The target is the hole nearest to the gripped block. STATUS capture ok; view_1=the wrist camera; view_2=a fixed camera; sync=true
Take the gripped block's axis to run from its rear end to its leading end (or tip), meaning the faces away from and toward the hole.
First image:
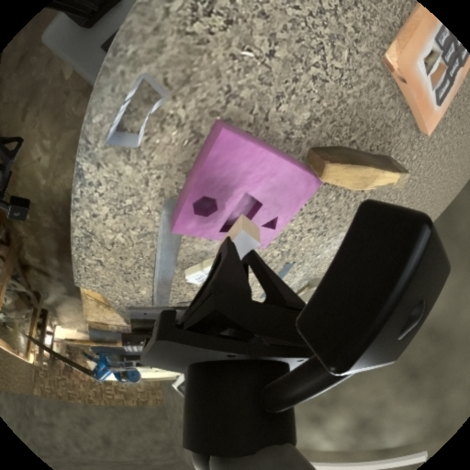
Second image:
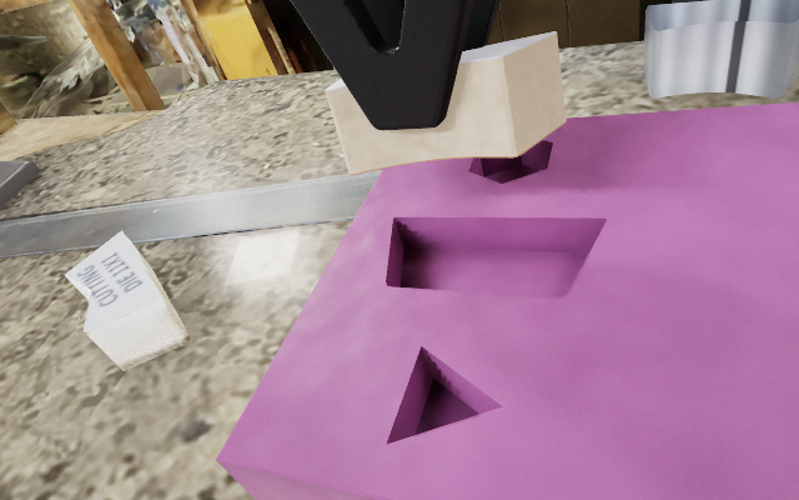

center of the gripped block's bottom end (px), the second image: [443, 150]
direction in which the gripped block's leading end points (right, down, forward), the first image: [0.02, -0.71, 0.70]
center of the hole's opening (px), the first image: [241, 216]

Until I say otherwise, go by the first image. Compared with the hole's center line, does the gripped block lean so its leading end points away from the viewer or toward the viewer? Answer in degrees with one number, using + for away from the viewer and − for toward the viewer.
8
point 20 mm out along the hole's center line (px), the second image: [464, 180]
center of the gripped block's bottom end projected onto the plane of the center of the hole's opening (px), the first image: [232, 219]
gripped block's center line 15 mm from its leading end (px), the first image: [237, 250]
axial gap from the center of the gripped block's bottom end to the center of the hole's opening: 22.3 mm

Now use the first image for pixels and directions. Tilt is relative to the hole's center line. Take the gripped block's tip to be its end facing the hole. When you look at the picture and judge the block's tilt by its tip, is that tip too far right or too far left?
The tip is too far right.

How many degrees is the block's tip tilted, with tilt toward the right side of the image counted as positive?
14°
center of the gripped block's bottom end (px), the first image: [238, 236]
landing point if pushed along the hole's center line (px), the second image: [462, 229]
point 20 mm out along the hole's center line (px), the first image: [248, 231]
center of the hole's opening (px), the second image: [481, 252]
